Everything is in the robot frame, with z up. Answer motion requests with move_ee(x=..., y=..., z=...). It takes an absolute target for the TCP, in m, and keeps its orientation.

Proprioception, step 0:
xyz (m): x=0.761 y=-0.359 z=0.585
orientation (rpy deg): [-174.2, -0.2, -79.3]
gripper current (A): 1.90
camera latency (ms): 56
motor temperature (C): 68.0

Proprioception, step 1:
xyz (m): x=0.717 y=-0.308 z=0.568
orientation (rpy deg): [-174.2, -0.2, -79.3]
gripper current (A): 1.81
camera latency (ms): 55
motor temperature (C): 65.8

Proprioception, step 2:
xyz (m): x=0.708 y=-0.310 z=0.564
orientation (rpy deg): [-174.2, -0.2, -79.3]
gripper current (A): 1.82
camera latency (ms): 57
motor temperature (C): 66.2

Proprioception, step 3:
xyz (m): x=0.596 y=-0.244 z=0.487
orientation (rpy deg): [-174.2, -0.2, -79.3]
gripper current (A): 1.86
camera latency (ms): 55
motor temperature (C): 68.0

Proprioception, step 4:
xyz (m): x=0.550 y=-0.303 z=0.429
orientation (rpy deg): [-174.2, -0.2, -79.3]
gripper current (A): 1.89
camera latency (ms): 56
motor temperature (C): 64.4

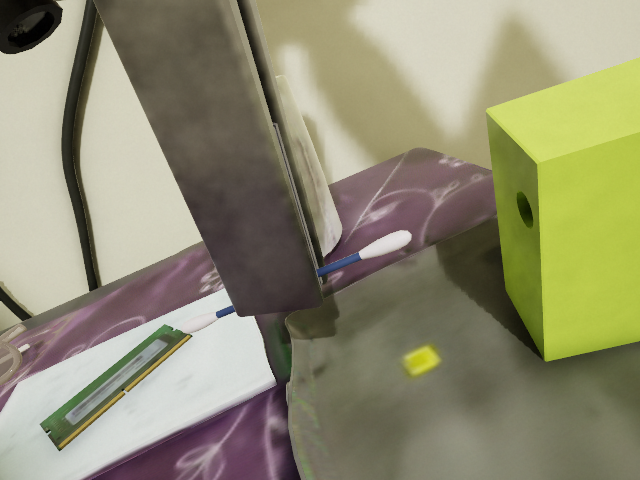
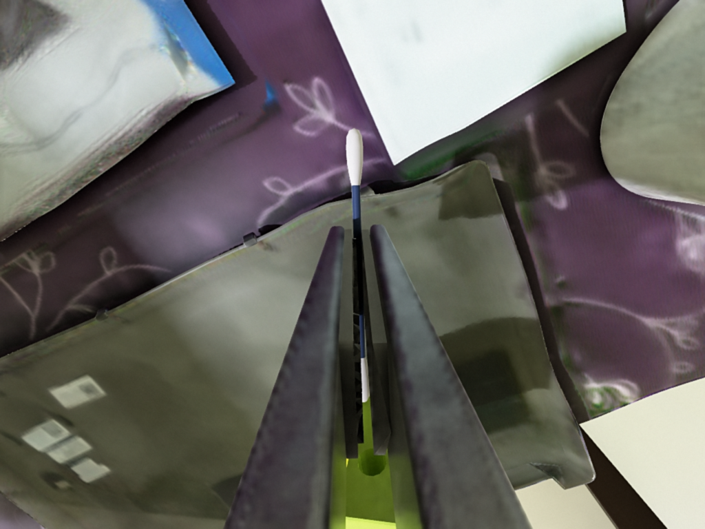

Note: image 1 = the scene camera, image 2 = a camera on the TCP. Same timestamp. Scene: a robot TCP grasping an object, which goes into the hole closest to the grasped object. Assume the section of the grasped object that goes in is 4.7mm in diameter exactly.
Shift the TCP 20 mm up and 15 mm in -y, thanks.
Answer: move_ee(x=0.550, y=-0.318, z=0.449)
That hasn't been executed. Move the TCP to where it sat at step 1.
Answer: move_ee(x=0.717, y=-0.308, z=0.568)
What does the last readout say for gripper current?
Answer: 1.89 A
